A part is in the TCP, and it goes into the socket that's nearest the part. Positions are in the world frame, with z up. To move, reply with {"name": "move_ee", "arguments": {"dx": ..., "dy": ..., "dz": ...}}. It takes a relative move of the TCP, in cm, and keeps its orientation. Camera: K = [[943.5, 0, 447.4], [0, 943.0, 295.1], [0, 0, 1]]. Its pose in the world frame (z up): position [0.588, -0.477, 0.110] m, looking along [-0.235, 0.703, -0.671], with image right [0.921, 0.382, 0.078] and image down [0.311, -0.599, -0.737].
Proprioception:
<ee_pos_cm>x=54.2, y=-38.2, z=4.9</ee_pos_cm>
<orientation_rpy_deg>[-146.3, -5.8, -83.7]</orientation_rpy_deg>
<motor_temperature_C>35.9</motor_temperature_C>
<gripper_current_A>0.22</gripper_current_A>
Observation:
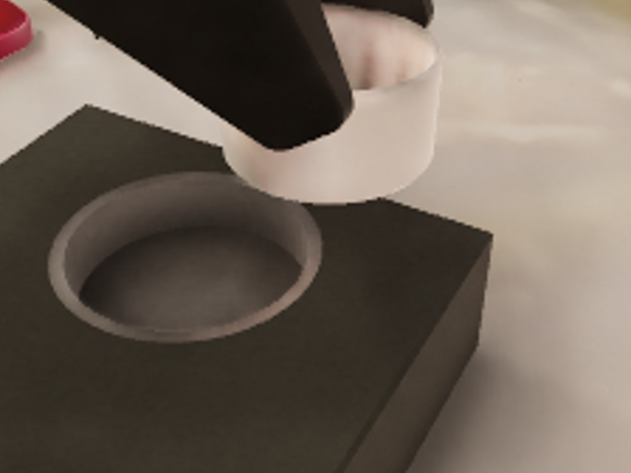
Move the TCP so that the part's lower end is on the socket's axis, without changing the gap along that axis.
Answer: {"name": "move_ee", "arguments": {"dx": -1.6, "dy": -1.1, "dz": 0.0}}
